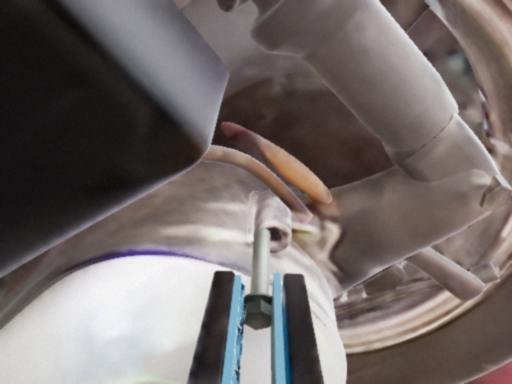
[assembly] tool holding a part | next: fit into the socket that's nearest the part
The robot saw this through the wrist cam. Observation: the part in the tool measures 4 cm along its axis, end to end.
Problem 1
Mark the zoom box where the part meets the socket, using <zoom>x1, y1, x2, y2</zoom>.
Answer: <zoom>180, 190, 300, 310</zoom>
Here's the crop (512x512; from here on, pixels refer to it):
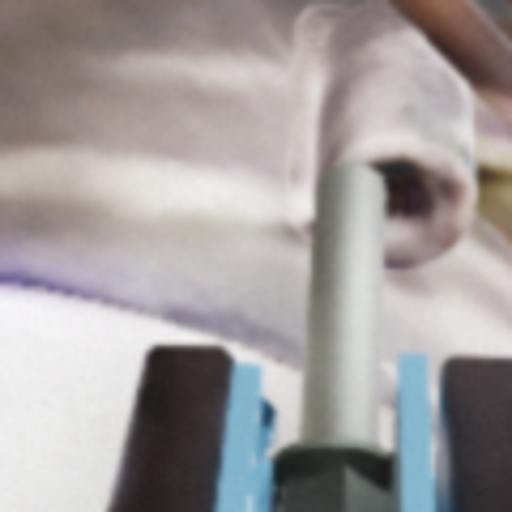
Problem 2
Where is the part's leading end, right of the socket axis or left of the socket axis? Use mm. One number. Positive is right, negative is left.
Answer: -3.8
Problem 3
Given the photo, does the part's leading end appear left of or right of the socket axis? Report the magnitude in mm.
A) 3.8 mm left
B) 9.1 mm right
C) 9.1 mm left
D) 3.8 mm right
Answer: A
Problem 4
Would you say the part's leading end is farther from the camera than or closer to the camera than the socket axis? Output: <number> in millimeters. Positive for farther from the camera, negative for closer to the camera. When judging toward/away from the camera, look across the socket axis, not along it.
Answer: -6.9
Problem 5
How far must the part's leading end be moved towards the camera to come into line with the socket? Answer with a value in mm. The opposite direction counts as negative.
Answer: -6.9
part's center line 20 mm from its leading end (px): (343, 353)
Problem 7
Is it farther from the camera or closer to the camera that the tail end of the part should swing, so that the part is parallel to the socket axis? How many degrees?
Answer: 5.9° closer
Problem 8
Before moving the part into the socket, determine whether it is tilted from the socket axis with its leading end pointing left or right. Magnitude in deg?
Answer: 0.6° left
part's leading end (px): (351, 185)
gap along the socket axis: 7.1 mm
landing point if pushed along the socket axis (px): (354, 140)
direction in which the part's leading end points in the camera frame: [0.04, -0.58, 0.81]
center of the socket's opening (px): (393, 206)
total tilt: 5.9°
